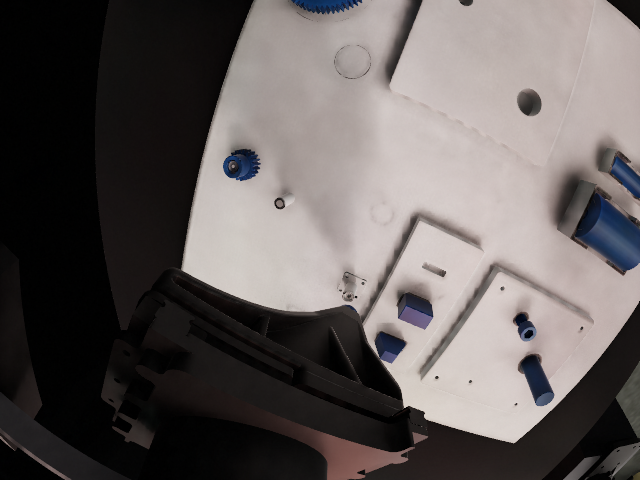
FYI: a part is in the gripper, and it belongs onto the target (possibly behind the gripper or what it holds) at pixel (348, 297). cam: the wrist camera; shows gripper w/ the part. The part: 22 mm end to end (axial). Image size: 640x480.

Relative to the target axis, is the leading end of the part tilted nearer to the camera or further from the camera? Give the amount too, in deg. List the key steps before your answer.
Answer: Leading end at (347, 314)
10 mm back along its center line: (342, 321)
If it were straight, that would be at (344, 323)
The difference has a component of 1.1 px nearer to the camera
At about 1.37 px/mm, that's 1.1 / 1.37 = 0.8 mm
Its back end leans asin(0.8 / 10) = 5° that way, so its leading end points further from the camera
Answer: further, 5°
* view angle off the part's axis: 30°
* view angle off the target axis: 30°
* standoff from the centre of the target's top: 17.8 mm
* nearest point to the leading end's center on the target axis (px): (343, 310)
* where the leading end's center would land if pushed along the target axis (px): (351, 300)
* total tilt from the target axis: 12°
